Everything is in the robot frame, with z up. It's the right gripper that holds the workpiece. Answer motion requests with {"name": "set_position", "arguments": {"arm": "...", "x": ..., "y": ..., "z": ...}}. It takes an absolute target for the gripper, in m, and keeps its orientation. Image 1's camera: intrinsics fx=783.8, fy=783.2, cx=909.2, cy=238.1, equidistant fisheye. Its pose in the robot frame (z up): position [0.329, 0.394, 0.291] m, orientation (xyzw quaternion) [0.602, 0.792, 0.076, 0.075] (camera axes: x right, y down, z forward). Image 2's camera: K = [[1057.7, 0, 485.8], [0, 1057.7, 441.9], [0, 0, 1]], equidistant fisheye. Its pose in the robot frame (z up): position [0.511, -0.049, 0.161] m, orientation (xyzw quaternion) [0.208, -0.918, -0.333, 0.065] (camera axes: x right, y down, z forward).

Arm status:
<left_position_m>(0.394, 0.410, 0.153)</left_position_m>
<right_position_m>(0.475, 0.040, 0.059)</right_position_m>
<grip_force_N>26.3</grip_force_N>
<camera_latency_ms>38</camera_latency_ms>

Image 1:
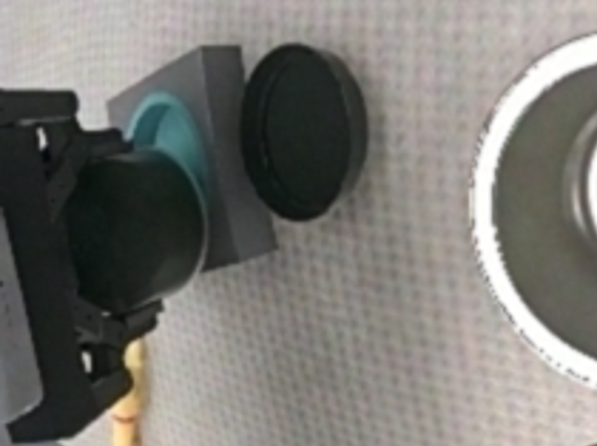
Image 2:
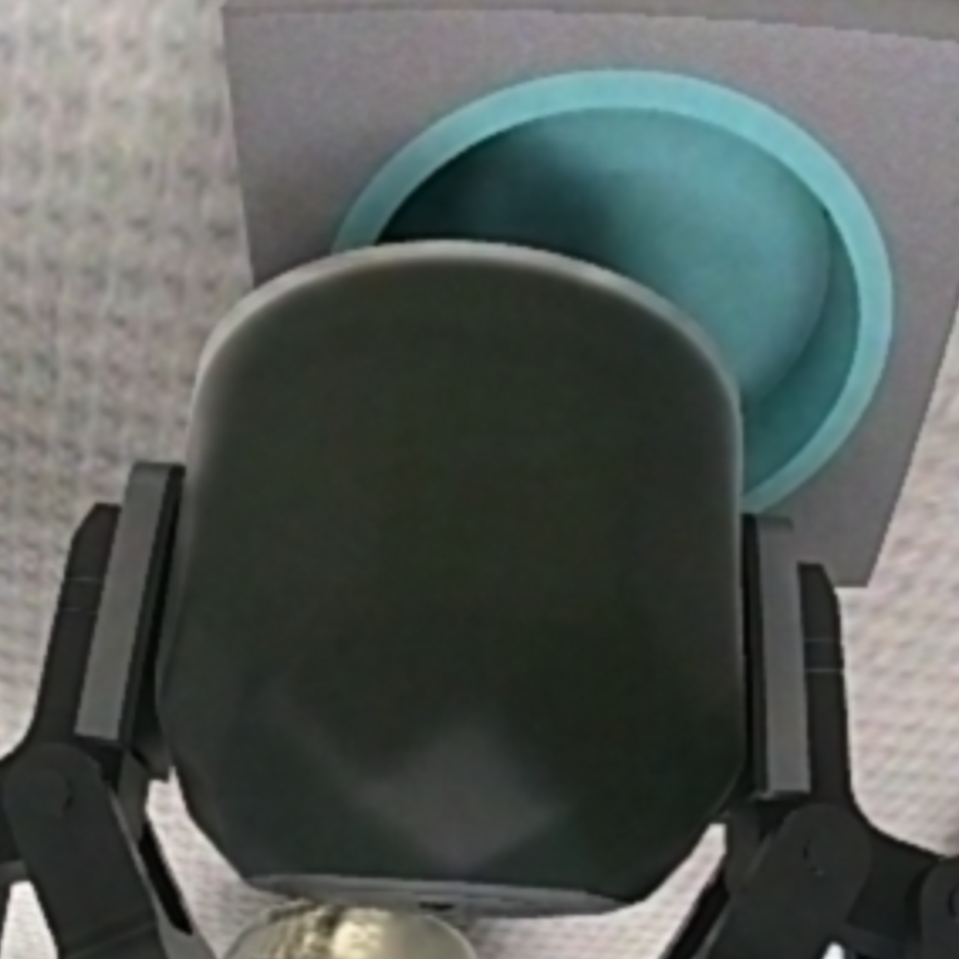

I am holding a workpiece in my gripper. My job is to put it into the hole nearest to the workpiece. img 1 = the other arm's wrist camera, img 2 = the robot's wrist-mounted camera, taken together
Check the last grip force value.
26.3 N
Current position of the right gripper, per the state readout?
(0.475, 0.040, 0.059)
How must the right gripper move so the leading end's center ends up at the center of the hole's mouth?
{"name": "set_position", "arguments": {"arm": "right", "x": 0.457, "y": 0.029, "z": 0.044}}
